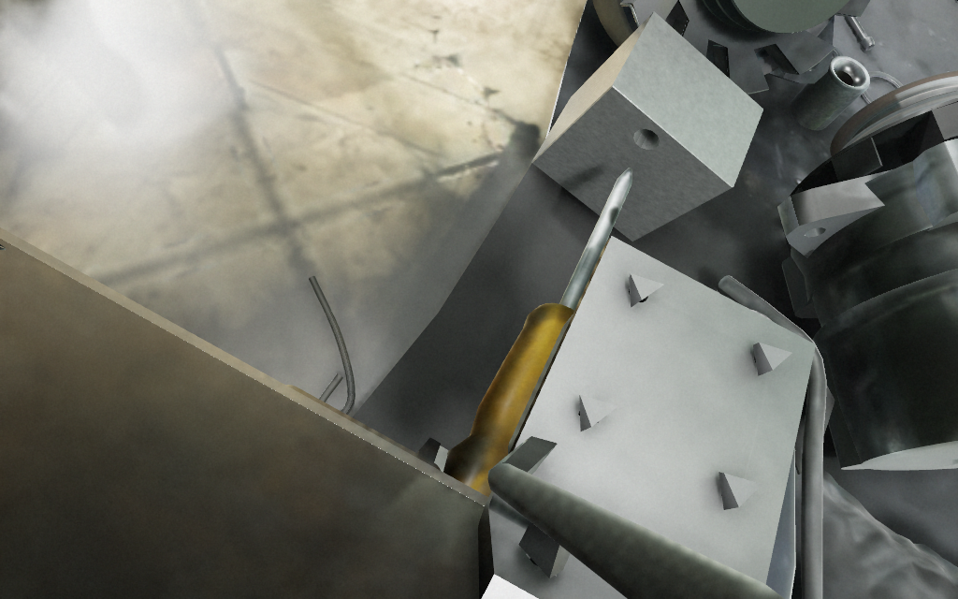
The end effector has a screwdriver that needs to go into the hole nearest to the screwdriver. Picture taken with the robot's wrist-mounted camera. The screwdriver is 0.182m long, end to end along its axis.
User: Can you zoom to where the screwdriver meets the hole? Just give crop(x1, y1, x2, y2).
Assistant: crop(570, 110, 700, 240)
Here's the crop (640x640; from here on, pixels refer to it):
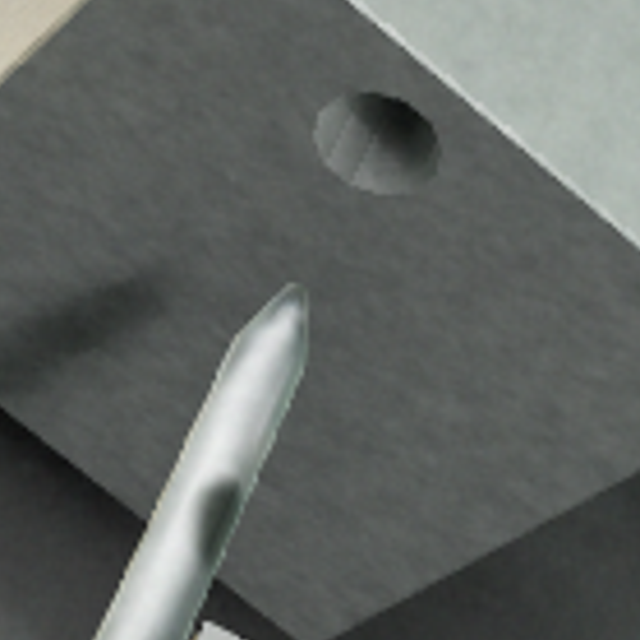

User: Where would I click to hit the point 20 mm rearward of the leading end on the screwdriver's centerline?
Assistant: [230, 440]

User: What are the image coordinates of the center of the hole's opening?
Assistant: [377, 144]

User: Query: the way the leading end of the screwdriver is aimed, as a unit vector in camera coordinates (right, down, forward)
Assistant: [0.41, -0.72, 0.56]

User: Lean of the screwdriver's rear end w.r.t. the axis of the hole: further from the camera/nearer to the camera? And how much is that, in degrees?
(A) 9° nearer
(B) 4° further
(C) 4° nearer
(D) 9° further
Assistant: A

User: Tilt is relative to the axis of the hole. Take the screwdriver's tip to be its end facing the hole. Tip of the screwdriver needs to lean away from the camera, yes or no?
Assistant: No

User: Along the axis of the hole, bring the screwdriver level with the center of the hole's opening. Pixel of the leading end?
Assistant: [363, 159]

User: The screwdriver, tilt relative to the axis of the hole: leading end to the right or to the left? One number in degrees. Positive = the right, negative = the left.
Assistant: -1

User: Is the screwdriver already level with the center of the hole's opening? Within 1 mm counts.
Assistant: no

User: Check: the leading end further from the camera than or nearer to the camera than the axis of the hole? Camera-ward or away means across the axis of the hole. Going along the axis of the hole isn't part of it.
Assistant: further

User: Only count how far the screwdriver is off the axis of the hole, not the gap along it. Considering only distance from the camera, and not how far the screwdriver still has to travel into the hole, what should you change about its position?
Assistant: Move it closer to the camera

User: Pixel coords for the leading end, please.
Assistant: [296, 292]
